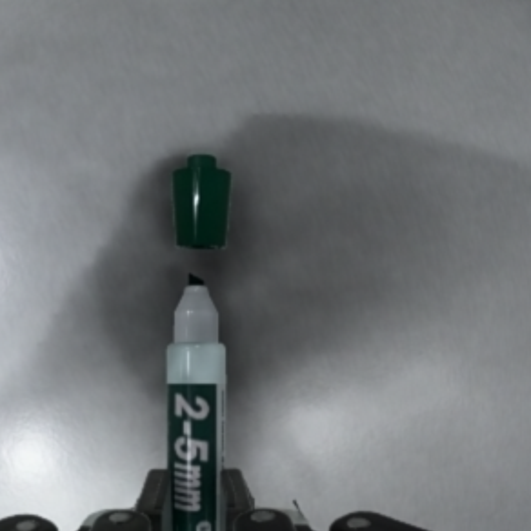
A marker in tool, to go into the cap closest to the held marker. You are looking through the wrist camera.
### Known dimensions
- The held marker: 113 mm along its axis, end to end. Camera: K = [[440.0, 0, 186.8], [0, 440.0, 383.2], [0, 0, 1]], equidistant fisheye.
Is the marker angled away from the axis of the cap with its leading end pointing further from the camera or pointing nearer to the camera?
further
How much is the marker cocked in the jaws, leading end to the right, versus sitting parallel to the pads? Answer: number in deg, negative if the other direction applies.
+1
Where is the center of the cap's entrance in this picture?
(201,247)
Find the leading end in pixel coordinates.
(193,273)
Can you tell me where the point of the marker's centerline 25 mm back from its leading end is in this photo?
(193,355)
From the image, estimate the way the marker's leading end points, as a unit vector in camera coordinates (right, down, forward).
[0.00, -1.00, -0.01]
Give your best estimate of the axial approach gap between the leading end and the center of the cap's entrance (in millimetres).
7.9
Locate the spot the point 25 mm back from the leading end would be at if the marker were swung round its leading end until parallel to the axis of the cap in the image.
(192,353)
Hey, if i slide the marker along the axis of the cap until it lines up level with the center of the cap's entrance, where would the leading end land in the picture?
(193,247)
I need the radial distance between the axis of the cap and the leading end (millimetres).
2.3
